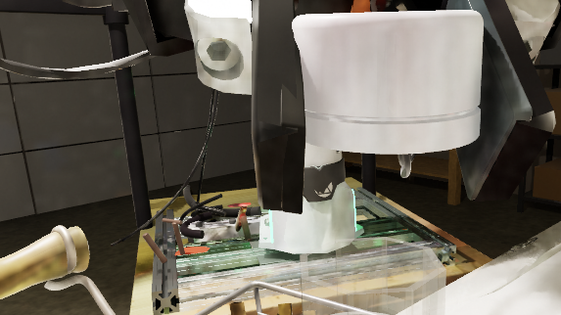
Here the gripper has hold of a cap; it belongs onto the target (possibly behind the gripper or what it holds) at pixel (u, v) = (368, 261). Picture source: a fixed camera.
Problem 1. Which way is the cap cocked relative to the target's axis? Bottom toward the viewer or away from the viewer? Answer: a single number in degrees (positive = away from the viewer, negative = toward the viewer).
4
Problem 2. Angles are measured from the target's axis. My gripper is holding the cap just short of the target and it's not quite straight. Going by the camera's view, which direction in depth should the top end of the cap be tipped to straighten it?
Away from the camera
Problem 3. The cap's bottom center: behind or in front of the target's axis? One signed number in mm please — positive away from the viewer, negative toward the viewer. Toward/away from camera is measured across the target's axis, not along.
3.9
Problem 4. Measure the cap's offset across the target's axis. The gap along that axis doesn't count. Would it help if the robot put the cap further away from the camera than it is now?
No
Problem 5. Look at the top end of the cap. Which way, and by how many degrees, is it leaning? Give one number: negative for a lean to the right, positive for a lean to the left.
-2°
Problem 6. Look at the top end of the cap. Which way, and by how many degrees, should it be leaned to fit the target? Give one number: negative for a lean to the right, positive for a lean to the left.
+2°
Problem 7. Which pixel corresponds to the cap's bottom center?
(382, 131)
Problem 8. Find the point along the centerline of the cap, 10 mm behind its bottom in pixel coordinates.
(384, 72)
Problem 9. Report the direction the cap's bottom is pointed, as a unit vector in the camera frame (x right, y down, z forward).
[0.03, 0.94, 0.34]
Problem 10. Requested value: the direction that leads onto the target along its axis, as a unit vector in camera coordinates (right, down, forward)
[0.04, 0.96, 0.26]
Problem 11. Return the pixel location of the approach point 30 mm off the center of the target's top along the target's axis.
(365, 91)
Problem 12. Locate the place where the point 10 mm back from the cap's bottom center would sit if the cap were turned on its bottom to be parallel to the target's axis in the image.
(382, 72)
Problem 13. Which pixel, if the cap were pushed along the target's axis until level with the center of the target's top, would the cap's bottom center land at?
(383, 253)
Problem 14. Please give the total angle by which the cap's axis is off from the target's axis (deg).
4°
